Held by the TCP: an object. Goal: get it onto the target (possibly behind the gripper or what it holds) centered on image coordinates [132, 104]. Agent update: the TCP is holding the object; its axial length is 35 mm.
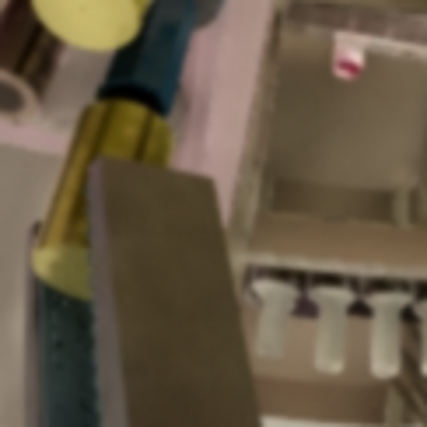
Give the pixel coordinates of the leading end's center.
(125, 133)
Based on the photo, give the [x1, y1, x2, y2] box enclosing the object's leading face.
[76, 98, 174, 165]
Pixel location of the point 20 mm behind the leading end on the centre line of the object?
(103, 210)
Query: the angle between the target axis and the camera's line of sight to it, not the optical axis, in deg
51
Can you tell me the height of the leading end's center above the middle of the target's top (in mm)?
3.7
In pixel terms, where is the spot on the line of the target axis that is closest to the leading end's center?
(128, 118)
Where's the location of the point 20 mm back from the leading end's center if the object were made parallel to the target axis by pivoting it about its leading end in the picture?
(101, 212)
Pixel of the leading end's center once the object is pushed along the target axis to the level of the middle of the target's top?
(129, 119)
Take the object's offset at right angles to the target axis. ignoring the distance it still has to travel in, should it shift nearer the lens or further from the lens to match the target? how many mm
nearer the lens, 5.3 mm
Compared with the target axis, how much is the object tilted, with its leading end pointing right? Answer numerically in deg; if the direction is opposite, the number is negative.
-1
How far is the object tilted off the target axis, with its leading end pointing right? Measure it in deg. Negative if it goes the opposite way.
-1
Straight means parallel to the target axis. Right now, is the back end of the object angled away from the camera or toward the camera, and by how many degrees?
Toward the camera, 3 degrees
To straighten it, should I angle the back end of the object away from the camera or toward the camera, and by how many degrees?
Away from the camera, 3 degrees
